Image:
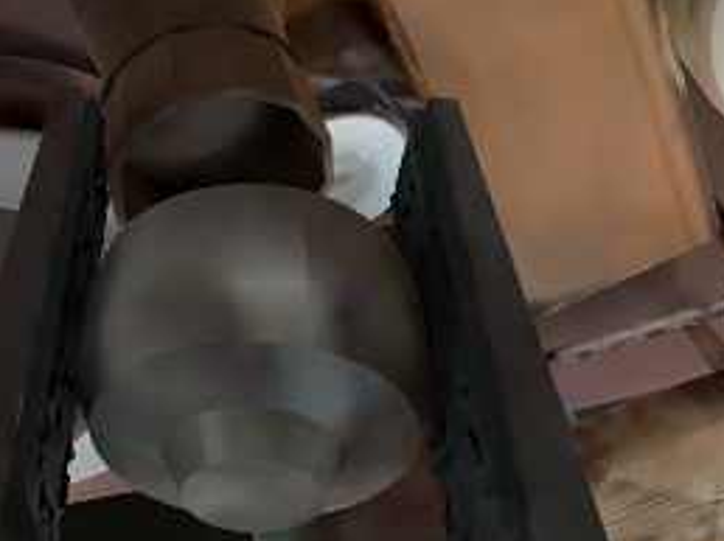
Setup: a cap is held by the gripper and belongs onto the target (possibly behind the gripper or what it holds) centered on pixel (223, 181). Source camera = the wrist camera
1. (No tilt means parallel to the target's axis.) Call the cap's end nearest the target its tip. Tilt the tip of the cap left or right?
Left

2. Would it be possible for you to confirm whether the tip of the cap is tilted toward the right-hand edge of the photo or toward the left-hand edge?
It is tilted toward the right-hand edge.

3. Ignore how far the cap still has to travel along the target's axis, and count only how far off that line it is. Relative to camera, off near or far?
Near

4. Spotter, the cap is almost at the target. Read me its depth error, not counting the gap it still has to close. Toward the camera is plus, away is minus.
+2.9 mm

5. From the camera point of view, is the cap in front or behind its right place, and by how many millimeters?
In front, 2.9 mm
